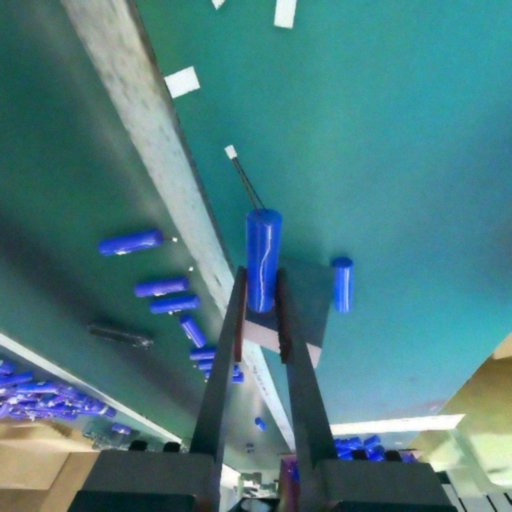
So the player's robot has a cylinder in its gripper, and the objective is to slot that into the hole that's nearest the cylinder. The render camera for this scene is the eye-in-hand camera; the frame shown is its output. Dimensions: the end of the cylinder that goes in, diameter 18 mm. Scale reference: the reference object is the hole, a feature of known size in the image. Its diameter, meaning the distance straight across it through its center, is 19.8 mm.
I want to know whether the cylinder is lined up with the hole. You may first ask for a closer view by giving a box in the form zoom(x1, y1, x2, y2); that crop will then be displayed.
zoom(180, 230, 320, 370)
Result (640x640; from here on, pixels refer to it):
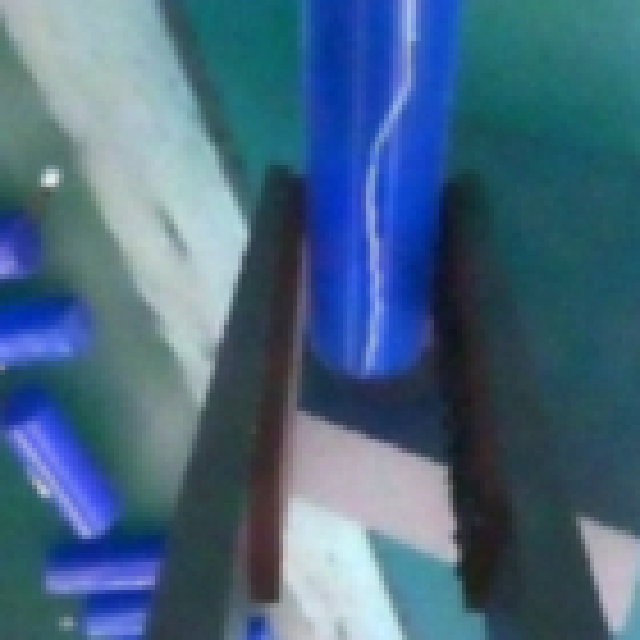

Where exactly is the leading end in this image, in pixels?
(367, 333)

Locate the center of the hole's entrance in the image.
(383, 348)

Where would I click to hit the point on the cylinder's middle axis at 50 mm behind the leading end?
(377, 61)

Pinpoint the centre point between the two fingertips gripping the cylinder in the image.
(370, 228)

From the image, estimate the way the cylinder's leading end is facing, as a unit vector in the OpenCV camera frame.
[-0.01, 0.80, 0.60]

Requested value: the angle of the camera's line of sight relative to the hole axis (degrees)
40 degrees

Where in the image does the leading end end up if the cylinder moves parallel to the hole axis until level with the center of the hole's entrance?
(368, 348)

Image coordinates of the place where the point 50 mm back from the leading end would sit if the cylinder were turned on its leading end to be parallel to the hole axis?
(353, 58)

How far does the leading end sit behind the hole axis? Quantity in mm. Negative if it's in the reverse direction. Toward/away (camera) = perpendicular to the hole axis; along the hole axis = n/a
0

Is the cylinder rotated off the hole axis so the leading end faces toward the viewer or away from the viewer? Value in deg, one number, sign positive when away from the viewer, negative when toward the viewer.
1

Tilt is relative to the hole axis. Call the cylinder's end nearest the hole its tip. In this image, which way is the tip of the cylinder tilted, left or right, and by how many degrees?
Left, 3 degrees
